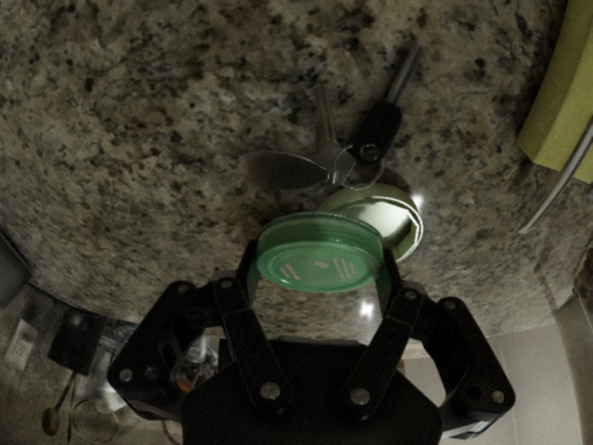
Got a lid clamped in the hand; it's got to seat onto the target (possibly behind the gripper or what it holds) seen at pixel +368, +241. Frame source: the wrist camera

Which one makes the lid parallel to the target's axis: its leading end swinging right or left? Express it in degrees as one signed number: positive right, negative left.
-4

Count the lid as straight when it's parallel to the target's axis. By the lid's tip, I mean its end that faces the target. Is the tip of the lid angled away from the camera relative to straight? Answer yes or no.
no

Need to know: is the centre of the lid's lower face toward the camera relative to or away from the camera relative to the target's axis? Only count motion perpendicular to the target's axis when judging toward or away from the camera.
toward

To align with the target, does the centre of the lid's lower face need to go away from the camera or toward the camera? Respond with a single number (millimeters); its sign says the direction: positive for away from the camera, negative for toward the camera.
7.2

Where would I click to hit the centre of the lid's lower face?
(320, 248)

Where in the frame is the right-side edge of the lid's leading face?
(384, 246)

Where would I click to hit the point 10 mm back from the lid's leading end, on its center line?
(319, 264)

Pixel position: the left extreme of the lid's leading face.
(258, 249)

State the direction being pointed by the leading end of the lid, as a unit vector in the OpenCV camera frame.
[0.08, -0.83, 0.55]

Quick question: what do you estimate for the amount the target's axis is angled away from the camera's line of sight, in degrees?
51°

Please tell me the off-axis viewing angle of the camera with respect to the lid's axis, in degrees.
62°

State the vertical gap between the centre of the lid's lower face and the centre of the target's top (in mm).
8.4 mm

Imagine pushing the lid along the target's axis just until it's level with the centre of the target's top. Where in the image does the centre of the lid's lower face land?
(320, 237)

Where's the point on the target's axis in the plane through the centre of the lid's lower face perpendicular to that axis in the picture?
(370, 252)

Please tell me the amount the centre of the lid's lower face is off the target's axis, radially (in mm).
29.5 mm
